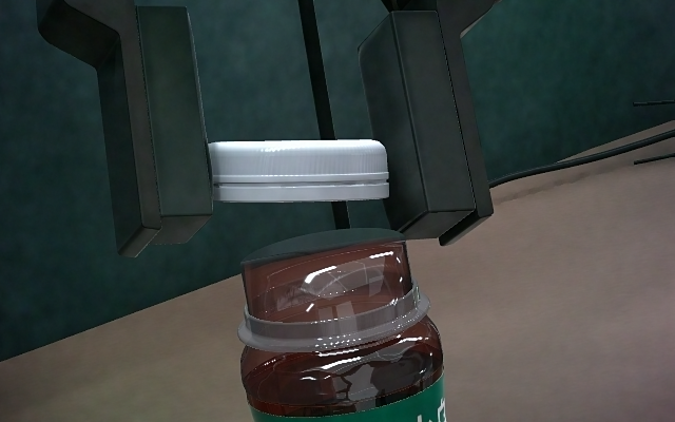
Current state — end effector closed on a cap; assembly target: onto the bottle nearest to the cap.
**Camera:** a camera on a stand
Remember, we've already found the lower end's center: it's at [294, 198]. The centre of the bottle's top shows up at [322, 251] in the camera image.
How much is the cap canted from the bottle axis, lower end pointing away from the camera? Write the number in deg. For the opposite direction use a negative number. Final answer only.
-11
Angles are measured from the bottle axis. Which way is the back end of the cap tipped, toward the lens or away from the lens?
Away from the lens
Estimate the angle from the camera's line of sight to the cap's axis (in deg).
88
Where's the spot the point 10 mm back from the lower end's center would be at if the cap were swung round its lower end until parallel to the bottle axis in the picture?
[286, 152]
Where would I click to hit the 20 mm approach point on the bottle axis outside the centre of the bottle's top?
[307, 158]
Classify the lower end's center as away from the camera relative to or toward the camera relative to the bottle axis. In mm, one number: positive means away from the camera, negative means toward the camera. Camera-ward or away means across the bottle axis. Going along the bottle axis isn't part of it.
5.1
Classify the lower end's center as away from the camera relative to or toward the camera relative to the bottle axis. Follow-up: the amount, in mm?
5.1 mm away
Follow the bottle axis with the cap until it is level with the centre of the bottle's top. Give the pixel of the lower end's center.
[302, 248]
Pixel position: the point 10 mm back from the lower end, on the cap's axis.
[293, 151]
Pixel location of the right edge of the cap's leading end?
[389, 197]
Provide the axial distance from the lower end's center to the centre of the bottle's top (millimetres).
11.0
